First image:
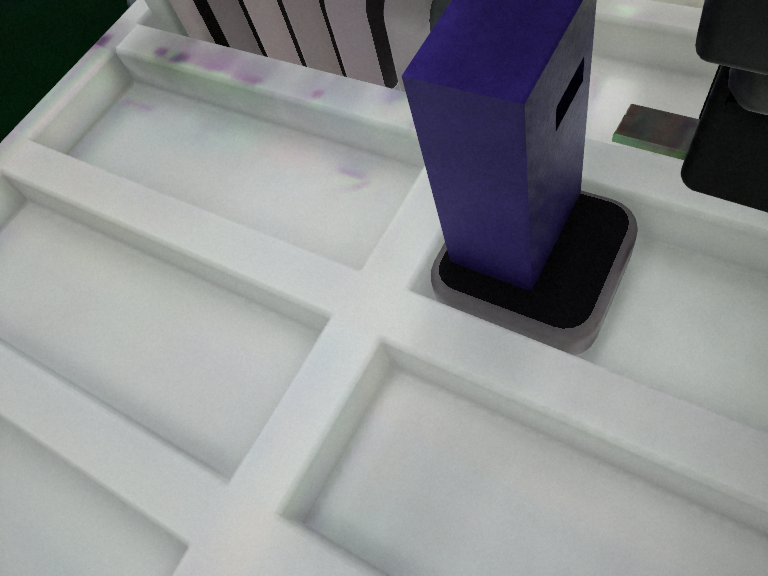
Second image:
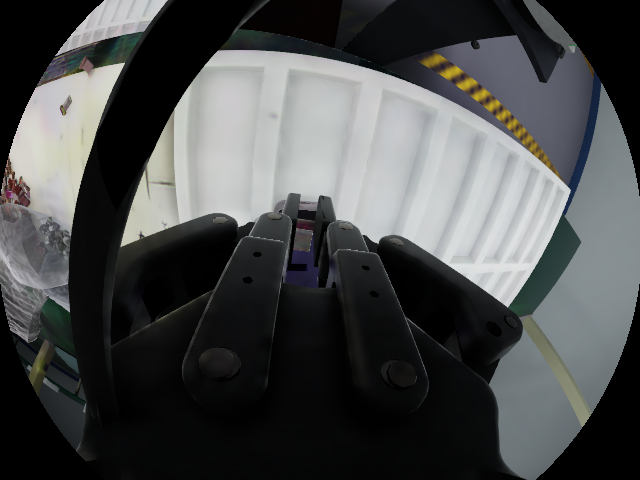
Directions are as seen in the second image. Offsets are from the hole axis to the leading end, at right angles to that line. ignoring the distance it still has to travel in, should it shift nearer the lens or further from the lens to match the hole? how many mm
nearer the lens, 2.5 mm
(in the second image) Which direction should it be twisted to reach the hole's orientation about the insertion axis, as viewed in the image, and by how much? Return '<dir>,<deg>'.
counterclockwise,7
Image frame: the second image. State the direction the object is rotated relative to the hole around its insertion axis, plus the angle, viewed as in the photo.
clockwise, 7°
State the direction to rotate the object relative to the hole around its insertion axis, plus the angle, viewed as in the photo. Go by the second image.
counterclockwise, 7°
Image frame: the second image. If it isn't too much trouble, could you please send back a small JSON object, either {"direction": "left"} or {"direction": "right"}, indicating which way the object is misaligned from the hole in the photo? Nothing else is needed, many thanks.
{"direction": "right"}
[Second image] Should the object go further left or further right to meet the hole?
left
